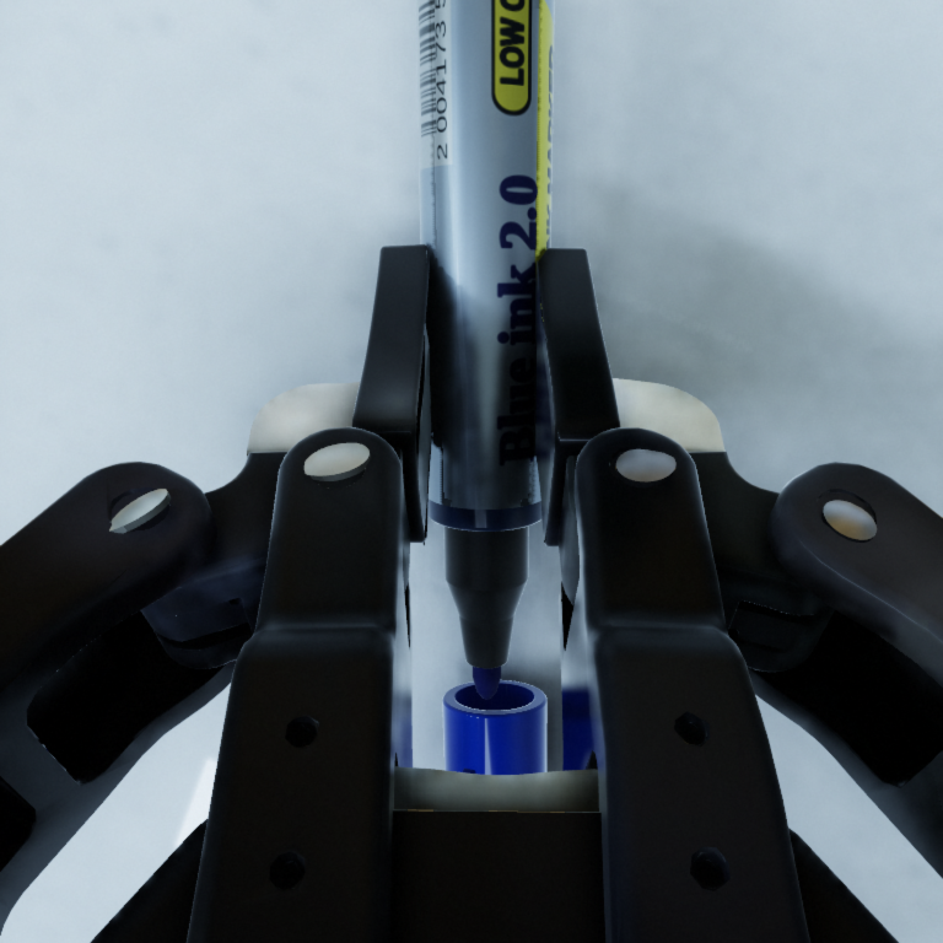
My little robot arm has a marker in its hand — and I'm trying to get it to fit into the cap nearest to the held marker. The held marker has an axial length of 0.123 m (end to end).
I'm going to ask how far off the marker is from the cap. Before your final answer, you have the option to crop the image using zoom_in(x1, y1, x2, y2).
zoom_in(360, 560, 610, 810)
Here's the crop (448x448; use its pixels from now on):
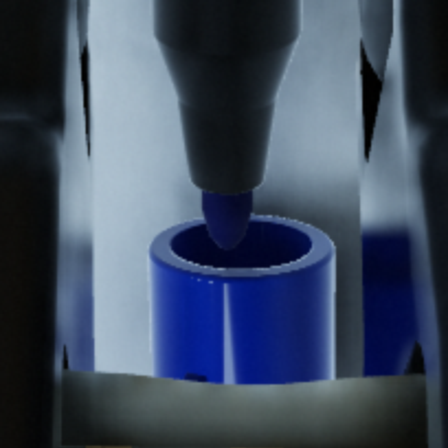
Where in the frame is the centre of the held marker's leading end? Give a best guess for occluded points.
(227,248)
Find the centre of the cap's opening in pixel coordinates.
(241,243)
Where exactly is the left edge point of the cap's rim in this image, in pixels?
(169,244)
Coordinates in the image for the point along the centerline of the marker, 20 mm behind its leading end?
(226,38)
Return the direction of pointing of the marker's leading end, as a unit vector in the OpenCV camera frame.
[0.01, 0.97, 0.23]
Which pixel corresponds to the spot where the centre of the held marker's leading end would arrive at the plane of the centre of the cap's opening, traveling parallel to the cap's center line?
(227,273)
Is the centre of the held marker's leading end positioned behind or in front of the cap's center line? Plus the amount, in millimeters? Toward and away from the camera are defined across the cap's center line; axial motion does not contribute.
in front, 8 mm
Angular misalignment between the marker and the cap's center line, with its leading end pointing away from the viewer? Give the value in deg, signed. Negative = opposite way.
10
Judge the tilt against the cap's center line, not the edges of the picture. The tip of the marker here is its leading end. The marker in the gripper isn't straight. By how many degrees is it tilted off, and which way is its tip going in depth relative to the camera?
10°, tip away from the camera
